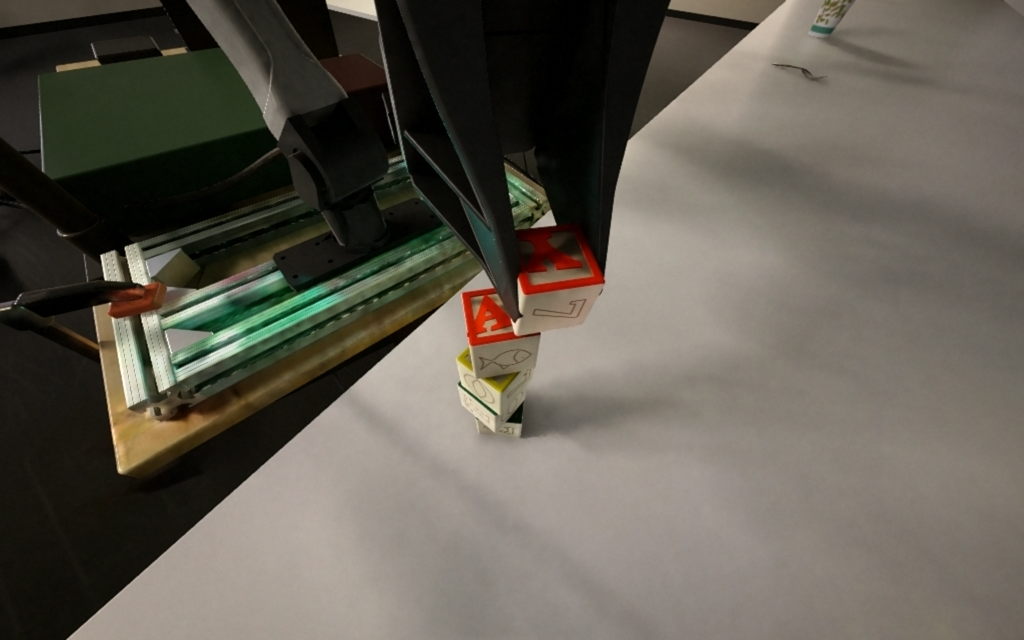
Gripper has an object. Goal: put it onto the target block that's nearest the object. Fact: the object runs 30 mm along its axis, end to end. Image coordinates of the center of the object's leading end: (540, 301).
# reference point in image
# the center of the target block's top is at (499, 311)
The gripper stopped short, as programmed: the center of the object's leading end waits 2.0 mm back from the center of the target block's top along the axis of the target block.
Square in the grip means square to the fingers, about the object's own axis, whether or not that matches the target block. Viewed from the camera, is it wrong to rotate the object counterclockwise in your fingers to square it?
No
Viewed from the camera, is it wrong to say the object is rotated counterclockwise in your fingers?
Yes
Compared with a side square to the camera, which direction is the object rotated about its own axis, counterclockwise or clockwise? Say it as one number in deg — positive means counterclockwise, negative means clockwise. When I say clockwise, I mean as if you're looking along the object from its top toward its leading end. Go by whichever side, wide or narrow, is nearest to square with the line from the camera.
29
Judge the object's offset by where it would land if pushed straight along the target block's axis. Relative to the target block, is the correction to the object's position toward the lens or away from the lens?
Toward the lens
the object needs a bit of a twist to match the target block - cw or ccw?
cw
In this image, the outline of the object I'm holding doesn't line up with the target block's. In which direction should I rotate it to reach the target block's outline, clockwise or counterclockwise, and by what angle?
Clockwise, 2°.
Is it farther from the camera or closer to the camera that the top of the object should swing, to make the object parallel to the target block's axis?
farther
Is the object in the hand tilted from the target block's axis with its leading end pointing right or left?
left
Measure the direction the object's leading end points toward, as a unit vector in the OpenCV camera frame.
[-0.08, 0.51, 0.86]
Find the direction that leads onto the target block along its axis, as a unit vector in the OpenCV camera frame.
[-0.03, 0.60, 0.80]
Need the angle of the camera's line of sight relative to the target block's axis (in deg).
38
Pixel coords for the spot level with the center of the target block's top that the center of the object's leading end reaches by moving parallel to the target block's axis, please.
(539, 304)
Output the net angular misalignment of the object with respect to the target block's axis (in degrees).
7
